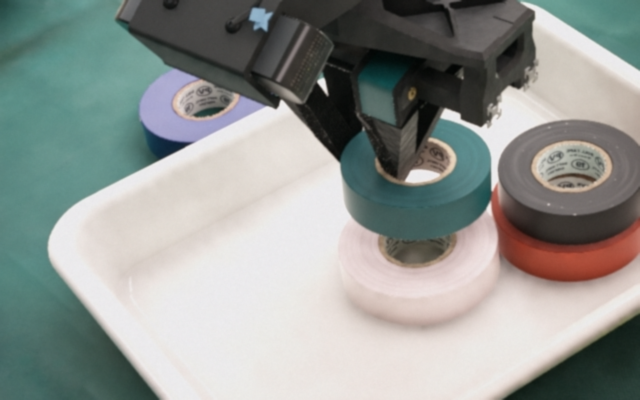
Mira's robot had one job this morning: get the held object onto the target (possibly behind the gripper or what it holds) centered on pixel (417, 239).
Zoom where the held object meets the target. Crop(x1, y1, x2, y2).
crop(290, 90, 600, 400)
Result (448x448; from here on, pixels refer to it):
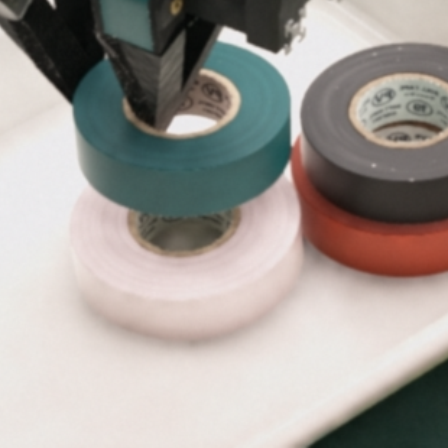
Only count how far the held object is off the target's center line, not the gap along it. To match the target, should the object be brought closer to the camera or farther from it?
Closer
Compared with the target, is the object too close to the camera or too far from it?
Too far
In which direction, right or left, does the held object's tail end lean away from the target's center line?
Right
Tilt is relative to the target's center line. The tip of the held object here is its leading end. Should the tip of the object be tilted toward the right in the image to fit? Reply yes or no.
yes
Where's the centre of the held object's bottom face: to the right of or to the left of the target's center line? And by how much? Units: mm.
2 mm right
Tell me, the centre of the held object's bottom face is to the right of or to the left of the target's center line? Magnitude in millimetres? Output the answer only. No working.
2 mm right
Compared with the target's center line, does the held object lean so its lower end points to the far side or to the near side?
Near side
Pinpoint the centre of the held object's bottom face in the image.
(183, 147)
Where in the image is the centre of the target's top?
(183, 216)
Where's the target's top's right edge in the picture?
(300, 203)
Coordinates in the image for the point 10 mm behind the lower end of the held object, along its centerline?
(182, 123)
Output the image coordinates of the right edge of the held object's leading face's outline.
(291, 139)
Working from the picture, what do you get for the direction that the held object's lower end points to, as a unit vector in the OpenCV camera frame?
[0.08, 0.78, 0.62]
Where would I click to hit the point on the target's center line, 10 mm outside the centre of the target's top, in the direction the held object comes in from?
(181, 194)
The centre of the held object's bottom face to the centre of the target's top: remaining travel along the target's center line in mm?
20 mm
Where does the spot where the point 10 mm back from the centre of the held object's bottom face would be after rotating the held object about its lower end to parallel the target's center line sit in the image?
(181, 124)
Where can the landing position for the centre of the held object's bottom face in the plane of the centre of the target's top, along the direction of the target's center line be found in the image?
(188, 193)
